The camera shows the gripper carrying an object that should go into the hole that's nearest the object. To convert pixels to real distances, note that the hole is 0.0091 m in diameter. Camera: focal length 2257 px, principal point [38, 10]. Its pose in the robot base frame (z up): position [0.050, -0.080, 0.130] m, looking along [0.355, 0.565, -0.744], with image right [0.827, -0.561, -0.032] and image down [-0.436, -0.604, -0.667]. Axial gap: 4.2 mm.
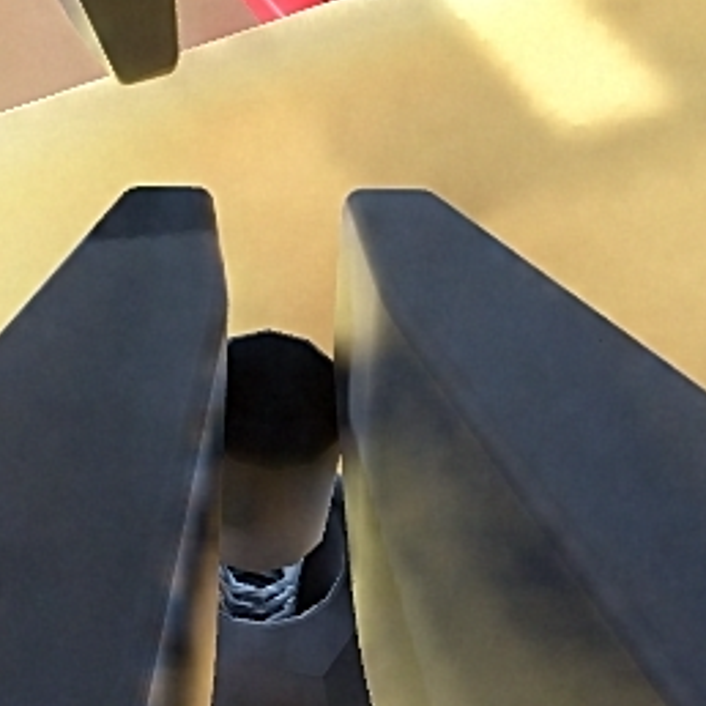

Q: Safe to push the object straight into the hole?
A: No. Tilt the object's top 4° further from the camera, pivoting on its lower end. Then guide it straight in.
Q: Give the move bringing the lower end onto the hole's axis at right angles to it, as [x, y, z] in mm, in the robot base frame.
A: [0.6, 0.0, 0.0]
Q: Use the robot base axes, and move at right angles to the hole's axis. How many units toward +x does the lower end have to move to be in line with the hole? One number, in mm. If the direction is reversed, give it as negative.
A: 0.6
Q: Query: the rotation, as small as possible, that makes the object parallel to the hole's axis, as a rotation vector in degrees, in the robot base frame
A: [-4, 1, 0]
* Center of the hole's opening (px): [260, 542]
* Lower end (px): [255, 508]
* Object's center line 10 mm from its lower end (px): [268, 420]
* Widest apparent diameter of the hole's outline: 168 px
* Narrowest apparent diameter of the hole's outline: 149 px
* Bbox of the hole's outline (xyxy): [176, 468, 343, 620]
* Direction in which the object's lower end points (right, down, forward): [0.01, 0.61, 0.79]
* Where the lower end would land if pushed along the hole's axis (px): [252, 547]
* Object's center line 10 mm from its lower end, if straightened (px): [263, 407]
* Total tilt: 4°
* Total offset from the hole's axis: 0.6 mm
